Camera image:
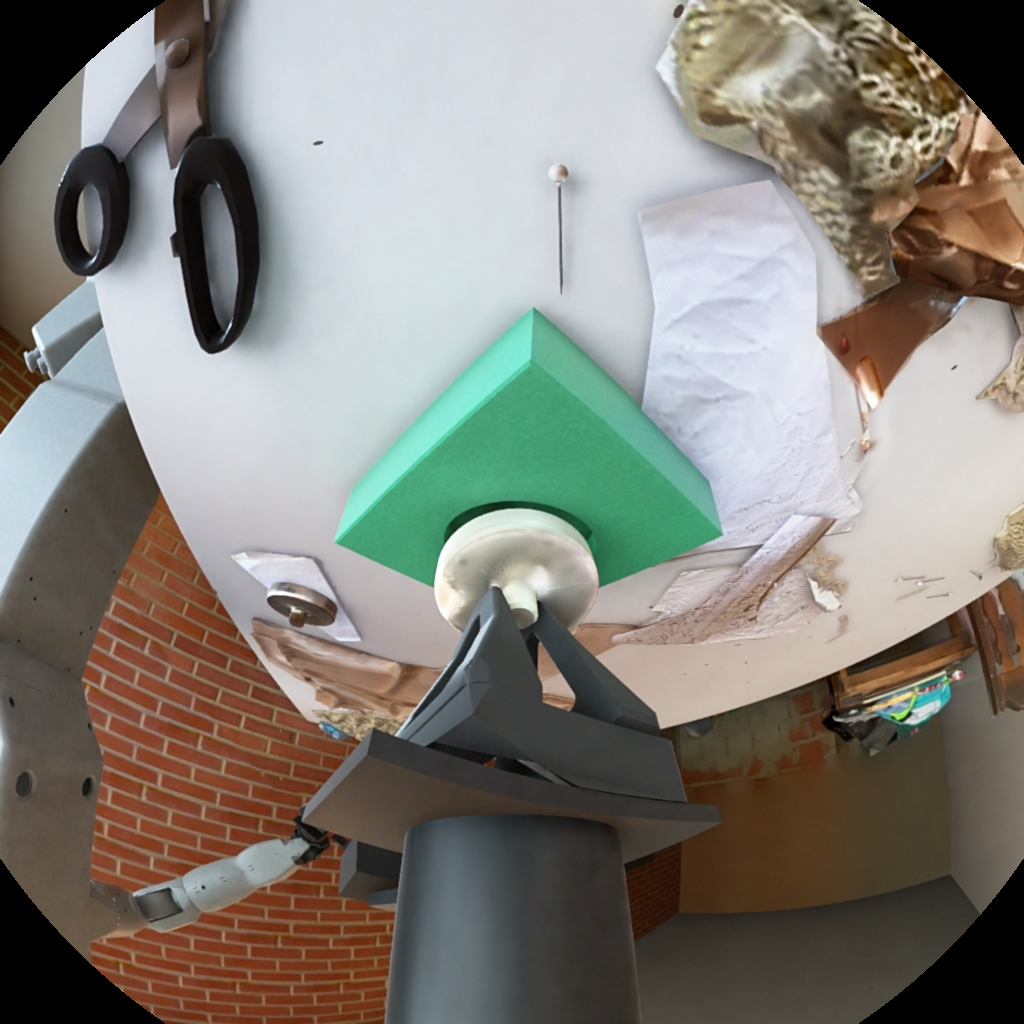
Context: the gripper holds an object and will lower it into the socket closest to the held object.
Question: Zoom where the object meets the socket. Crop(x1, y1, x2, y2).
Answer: crop(400, 370, 720, 690)
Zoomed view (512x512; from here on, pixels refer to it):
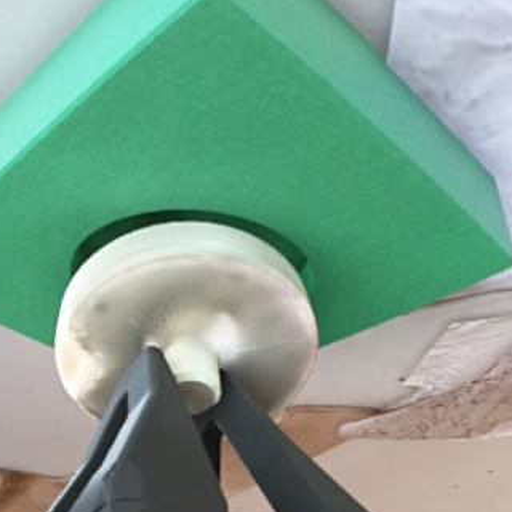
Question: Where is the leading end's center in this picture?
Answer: (185, 328)
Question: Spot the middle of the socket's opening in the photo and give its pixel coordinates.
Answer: (191, 285)
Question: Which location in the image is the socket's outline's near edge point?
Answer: (196, 209)
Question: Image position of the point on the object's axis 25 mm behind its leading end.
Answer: (189, 390)
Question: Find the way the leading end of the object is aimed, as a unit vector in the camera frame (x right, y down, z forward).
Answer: [-0.03, -0.50, 0.86]
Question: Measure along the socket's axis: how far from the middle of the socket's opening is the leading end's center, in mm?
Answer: 15 mm
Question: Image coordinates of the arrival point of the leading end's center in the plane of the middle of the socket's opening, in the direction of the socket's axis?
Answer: (188, 283)
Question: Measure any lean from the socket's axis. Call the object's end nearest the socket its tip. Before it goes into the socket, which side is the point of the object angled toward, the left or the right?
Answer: It's angled toward the left.
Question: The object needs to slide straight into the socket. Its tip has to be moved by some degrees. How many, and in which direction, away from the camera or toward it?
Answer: 23 degrees, toward the camera.
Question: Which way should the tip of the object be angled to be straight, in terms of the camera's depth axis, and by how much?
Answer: Toward the camera, 23°
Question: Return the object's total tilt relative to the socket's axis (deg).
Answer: 24°
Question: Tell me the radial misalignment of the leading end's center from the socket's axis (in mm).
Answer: 1 mm
